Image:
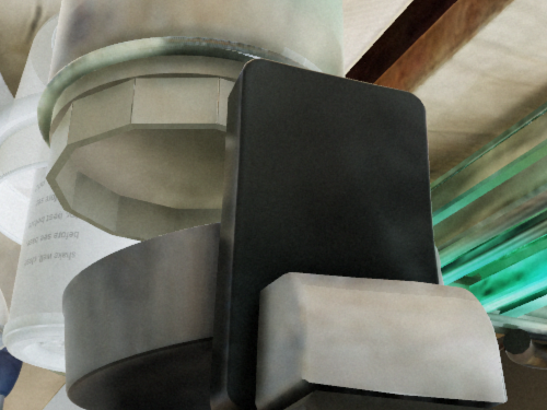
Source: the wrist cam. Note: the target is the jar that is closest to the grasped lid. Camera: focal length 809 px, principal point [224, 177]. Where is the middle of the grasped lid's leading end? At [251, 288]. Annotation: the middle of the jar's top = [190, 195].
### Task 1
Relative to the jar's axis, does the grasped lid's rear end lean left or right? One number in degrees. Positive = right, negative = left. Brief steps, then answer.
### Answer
Leading end at [251, 288]
10 mm back along its center line: [260, 362]
If it were straight, that would be at [249, 362]
The difference has a component of 11.8 px right
At about 7.74 px/mm, that's 11.8 / 7.74 = 1.5 mm
Its rear end leans asin(1.5 / 10) = 9° that way, so its leading end points left
Final answer: 9

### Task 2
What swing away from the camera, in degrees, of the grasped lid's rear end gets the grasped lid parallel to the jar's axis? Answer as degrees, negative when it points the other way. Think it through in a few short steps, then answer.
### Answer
Leading end at [251, 288]
10 mm back along its center line: [260, 362]
If it were straight, that would be at [249, 362]
The difference has a component of 0.5 px away from the camera
At about 2.04 px/mm, that's 0.5 / 2.04 = 0.2 mm
Its rear end leans asin(0.2 / 10) = 1° that way, so its leading end points toward the camera
Final answer: -1

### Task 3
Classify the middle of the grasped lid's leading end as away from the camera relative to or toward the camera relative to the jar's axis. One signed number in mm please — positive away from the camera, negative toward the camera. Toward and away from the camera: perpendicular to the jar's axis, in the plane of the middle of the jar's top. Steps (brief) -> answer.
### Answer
Leading end at [251, 288], jar at [190, 195]
Gap along the axis ≈ 17.6 mm
Pushed straight on, it lands at [254, 173]
Its miss has a component of 25.4 px toward the camera
Scale that way ≈ 3.03 px/mm
Offset = 25.4 / 3.03 = 8.4 mm
Final answer: -8.4
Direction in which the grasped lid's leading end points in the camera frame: [-0.11, -0.89, 0.43]
